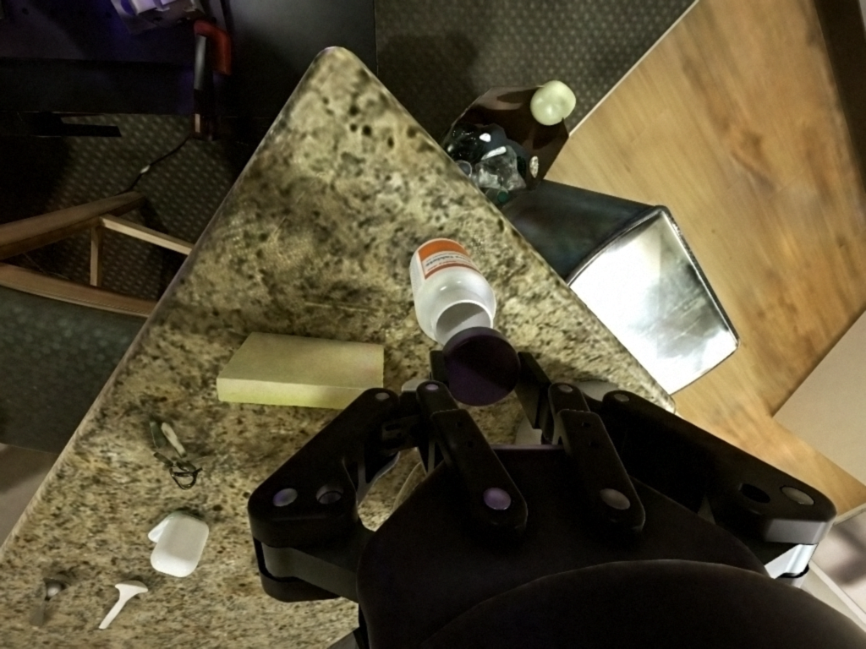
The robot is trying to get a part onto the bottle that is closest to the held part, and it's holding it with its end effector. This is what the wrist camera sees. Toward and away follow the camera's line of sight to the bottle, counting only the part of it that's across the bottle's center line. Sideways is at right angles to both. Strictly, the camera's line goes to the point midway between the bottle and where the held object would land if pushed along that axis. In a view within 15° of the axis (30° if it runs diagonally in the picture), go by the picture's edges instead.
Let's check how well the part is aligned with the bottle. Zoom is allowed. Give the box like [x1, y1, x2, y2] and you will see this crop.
[410, 260, 550, 400]
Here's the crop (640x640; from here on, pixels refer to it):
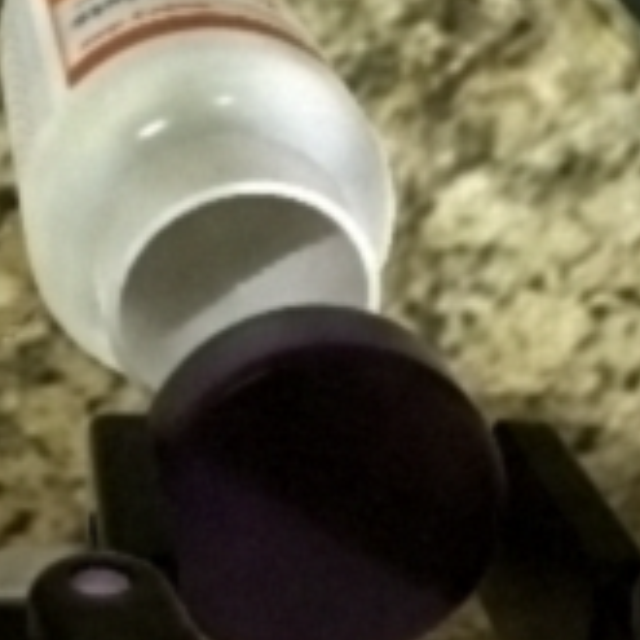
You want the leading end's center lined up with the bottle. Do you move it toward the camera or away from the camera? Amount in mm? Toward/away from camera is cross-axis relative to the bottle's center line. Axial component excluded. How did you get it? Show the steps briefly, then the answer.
Leading end at (305, 463), bottle at (244, 308)
Gap along the axis ≈ 18.2 mm
Pushed straight on, it lands at (272, 380)
Its miss has a component of 77.2 px away from the camera
Scale that way ≈ 6.79 px/mm
Offset = 77.2 / 6.79 = 11.4 mm
Answer: toward, 11.4 mm
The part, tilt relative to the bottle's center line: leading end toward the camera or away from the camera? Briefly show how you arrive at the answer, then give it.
If it were straight, the part would be seen about 38° from end-on
It's seen about 28° from end-on
Its back end leans 38 - 28 = 10° toward the camera, so its leading end points away from the camera
Answer: away
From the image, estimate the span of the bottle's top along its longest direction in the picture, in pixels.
280 px
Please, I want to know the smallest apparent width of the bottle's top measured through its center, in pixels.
237 px
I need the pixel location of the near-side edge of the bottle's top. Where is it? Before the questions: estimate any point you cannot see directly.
(198, 191)
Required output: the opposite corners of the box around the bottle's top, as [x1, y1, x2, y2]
[107, 182, 382, 424]
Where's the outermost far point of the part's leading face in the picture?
(360, 601)
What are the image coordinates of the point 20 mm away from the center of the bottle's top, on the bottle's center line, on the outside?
(279, 396)
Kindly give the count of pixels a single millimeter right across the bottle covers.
8.2
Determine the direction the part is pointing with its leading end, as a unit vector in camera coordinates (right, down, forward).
[-0.05, -0.33, 0.94]
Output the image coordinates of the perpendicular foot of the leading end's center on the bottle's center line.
(275, 388)
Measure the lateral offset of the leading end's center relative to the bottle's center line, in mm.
11.4 mm
